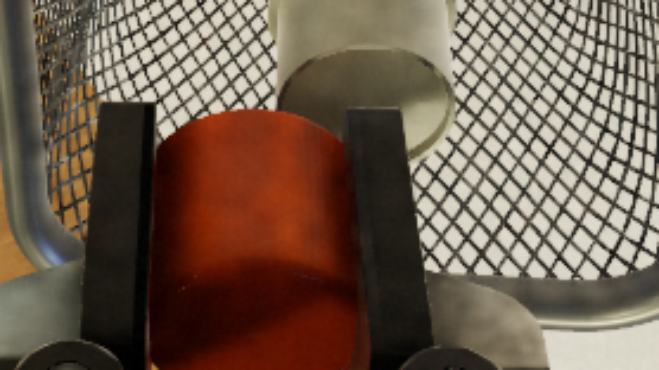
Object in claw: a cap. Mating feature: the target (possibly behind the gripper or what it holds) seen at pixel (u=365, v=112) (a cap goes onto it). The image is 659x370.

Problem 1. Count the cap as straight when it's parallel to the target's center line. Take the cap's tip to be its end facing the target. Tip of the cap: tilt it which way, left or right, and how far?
3° to the right
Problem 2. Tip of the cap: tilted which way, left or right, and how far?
3° to the left
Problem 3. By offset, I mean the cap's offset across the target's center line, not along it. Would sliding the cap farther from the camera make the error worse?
Yes
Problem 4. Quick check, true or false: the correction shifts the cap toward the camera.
True
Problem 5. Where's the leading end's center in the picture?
(249, 185)
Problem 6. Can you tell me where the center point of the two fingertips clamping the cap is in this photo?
(249, 160)
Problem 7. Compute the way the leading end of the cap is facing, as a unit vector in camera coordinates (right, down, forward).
[0.01, -0.70, 0.71]
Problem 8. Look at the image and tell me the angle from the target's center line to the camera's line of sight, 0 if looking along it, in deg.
43°
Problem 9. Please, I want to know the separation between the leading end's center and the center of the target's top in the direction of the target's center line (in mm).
11.8 mm
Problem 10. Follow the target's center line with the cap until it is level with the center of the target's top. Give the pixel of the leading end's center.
(252, 121)
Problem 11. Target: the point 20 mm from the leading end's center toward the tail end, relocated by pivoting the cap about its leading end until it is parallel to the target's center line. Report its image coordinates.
(243, 308)
